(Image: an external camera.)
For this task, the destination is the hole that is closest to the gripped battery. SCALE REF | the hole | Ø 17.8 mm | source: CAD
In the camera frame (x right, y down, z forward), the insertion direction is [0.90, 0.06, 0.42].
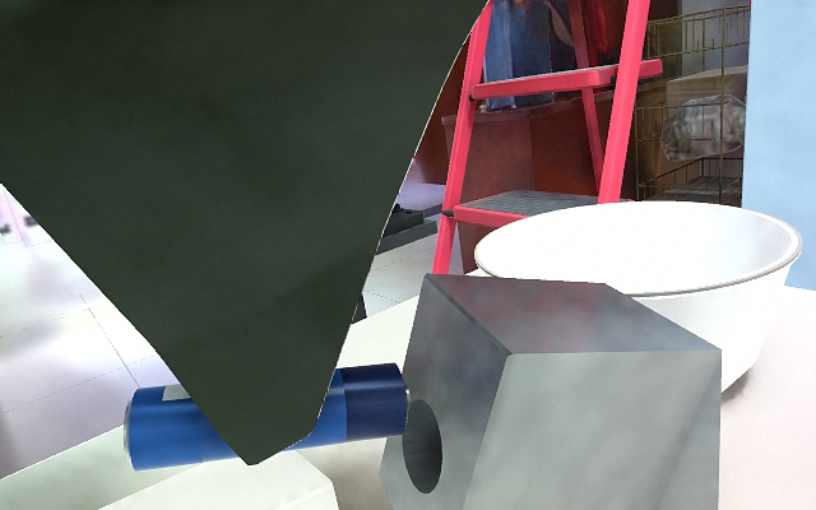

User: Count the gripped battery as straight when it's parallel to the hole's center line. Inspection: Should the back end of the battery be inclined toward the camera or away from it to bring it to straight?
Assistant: The back end should be inclined 11° toward the camera.
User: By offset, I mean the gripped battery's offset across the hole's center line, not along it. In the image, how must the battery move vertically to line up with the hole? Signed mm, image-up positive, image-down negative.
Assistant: -9.3 mm
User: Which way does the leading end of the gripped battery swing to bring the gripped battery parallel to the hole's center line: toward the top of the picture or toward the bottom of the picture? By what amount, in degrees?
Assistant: 3° down
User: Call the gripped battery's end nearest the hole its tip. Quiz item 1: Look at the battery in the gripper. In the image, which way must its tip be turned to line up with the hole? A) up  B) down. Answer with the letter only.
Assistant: B
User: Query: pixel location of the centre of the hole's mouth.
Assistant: (420, 445)
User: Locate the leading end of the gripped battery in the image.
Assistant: (406, 397)
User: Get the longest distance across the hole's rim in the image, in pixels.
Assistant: 95
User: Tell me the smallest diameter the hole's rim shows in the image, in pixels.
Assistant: 39
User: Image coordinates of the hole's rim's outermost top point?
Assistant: (417, 398)
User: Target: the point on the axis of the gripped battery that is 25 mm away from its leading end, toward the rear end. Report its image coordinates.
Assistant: (279, 412)
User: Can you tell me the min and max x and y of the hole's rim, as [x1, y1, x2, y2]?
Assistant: [402, 398, 442, 493]
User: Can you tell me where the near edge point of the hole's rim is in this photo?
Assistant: (442, 445)
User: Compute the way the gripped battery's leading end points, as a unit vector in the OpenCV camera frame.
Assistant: [0.96, -0.04, 0.26]
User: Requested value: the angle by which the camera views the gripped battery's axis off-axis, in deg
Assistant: 76
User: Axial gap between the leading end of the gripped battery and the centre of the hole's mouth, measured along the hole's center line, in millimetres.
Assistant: 2.7 mm
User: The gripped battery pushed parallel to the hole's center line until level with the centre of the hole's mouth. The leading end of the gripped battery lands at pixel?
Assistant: (418, 396)
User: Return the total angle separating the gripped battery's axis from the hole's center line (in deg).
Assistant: 12
